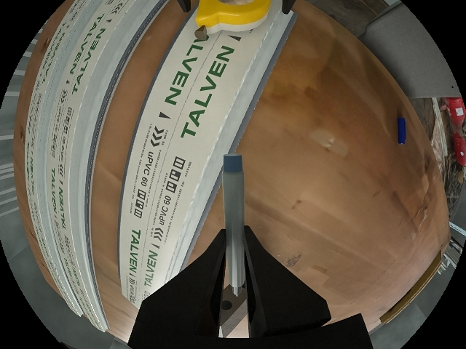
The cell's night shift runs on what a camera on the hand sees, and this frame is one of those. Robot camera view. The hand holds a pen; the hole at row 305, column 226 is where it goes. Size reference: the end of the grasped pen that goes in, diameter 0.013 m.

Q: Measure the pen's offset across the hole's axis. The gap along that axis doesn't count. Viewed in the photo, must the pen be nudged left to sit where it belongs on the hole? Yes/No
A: Yes

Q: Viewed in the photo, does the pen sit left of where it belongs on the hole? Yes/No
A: No

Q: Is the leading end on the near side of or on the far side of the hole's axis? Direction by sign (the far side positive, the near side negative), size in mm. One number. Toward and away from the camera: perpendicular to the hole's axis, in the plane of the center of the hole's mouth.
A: -14.5

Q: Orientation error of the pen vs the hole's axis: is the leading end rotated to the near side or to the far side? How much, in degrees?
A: 0 degrees

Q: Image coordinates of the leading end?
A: [237, 295]

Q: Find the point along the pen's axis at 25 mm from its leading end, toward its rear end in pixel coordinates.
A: [236, 281]

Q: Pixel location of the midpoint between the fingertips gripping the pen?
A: [235, 233]

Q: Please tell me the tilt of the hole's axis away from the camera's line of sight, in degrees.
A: 30 degrees

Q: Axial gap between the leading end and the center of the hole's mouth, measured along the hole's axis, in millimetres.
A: Unclear at this size: roughly 31 to 55 mm. A closer look would help.

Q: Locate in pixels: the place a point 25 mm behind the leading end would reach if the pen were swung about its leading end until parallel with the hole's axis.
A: [237, 281]

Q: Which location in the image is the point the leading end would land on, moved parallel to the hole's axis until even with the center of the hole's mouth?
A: [236, 314]
